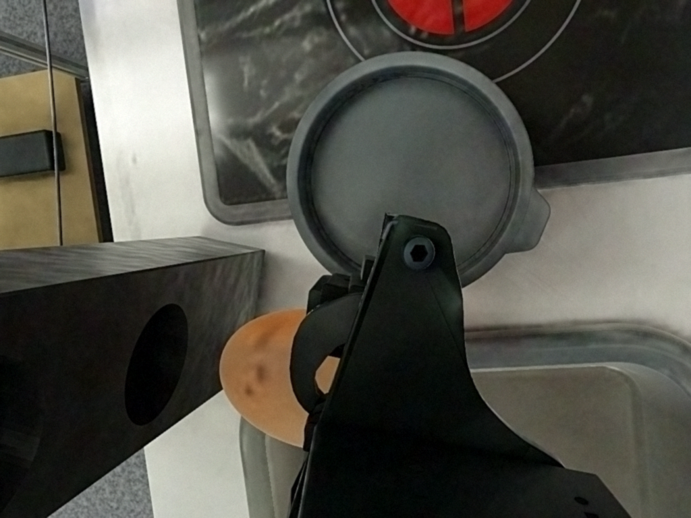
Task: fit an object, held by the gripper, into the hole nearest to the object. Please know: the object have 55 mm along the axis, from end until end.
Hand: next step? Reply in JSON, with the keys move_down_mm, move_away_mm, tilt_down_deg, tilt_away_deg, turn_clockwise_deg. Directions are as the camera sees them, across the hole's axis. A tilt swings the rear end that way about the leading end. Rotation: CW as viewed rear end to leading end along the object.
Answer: {"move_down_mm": 5.6, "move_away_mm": 0.2, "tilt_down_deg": 2, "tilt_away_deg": -13, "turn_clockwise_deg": 0}
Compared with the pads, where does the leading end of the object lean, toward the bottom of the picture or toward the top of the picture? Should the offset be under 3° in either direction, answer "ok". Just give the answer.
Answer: ok
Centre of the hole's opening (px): (159, 363)
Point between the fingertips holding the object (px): (358, 373)
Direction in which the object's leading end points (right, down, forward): [-0.97, -0.22, -0.04]
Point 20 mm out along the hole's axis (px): (227, 381)
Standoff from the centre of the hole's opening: 16.5 mm
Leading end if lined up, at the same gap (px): (215, 378)
